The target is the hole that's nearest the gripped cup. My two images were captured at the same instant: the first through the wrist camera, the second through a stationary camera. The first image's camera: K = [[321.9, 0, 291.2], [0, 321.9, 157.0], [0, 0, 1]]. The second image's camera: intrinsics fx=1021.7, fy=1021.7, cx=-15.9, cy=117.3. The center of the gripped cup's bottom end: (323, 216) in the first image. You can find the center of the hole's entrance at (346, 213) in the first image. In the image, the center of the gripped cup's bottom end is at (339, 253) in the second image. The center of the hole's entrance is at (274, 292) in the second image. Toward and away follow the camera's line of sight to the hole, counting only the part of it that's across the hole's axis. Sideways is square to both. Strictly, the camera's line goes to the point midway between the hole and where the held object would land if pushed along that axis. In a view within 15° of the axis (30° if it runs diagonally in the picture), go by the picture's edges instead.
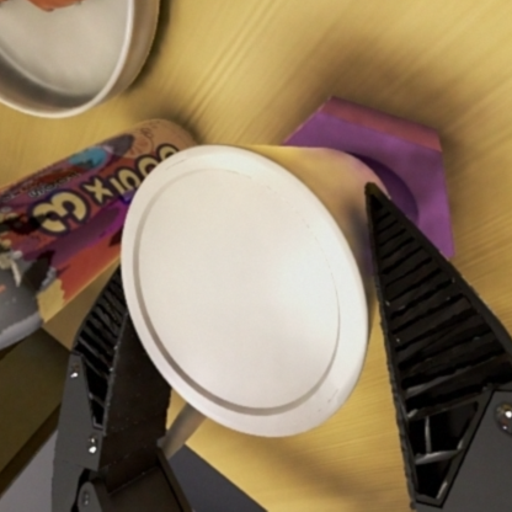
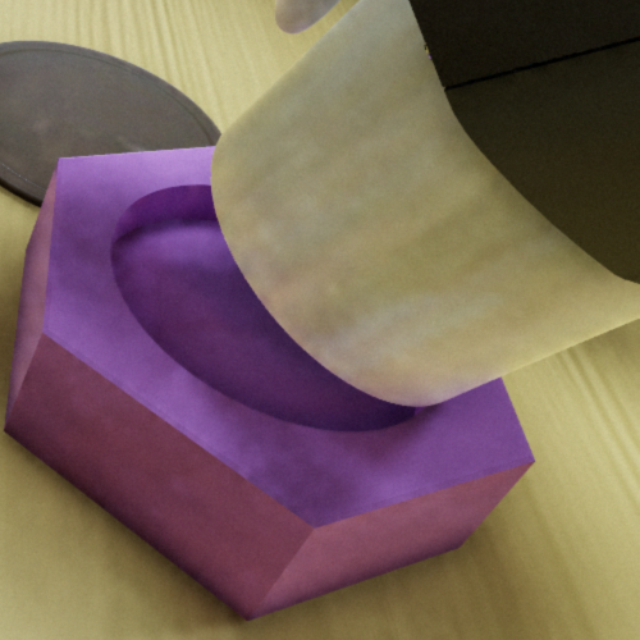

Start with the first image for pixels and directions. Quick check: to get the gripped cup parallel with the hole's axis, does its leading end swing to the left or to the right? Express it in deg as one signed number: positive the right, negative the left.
-11
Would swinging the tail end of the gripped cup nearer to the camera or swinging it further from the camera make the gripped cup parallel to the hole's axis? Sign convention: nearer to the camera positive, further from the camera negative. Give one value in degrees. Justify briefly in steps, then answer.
Leading end at (323, 216)
50 mm back along its center line: (284, 246)
If it were straight, that would be at (296, 285)
The difference has a component of 25.2 px nearer to the camera
At about 1.72 px/mm, that's 25.2 / 1.72 = 14.7 mm
Its tail end leans asin(14.7 / 50) = 17° that way, so its leading end points further from the camera
=> -17
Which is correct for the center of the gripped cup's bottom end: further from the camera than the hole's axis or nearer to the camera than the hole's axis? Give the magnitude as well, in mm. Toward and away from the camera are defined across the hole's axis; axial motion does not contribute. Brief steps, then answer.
The first image: leading end at (323, 216), hole at (346, 213)
The second image: leading end at (339, 253), hole at (274, 292)
Let g be the gap along the axis, d the offset away from the first image's camera, and s the offset to the right in the first image
s ≈ -11.3 mm
In the first image it looks 5.4 mm out along the axis: 0.59 g + 0.81 d + 0.04 s = 5.4
In the second image it looks 8.3 mm across the axis (right is positive): -0.83 d - 0.56 s = 8.3
Solving: g = 13.2 mm, d = -2.4 mm
=> nearer, 2.4 mm
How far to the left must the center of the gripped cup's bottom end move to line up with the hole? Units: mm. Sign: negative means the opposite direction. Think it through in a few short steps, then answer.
Leading end at (323, 216), hole at (346, 213)
Gap along the axis ≈ 13.3 mm
Pushed straight in, it lands at (328, 203)
Its miss has a component of 19.5 px to the left
Scale that way ≈ 1.74 px/mm
Offset = 19.5 / 1.74 = 11.2 mm
=> -11.2
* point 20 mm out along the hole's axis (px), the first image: (339, 235)
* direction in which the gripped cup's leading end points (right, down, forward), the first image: [0.41, -0.08, 0.91]
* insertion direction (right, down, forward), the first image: [0.31, -0.42, 0.85]
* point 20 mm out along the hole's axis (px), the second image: (309, 230)
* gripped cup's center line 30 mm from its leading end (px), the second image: (440, 183)
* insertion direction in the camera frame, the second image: [-0.24, 0.80, 0.55]
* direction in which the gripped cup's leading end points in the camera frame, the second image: [-0.51, 0.58, 0.64]
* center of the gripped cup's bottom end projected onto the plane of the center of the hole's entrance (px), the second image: (315, 293)
